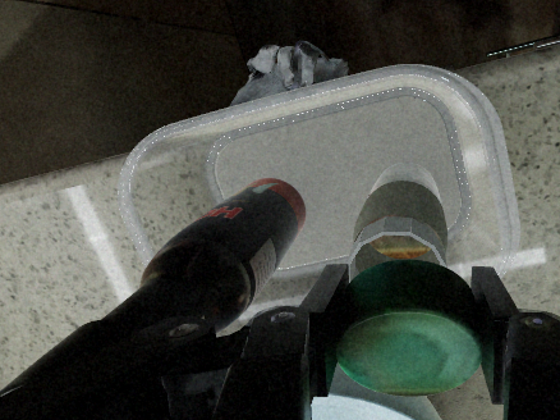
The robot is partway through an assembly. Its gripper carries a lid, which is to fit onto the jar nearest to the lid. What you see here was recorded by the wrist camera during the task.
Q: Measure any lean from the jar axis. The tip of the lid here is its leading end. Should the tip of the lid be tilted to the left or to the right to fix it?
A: The tip should be tilted to the right.
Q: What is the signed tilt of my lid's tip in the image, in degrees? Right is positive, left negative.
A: -2°
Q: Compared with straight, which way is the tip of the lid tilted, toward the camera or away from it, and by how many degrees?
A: Toward the camera, 16°
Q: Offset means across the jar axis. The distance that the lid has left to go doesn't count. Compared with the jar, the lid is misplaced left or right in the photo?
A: Right
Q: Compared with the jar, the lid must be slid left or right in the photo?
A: Left
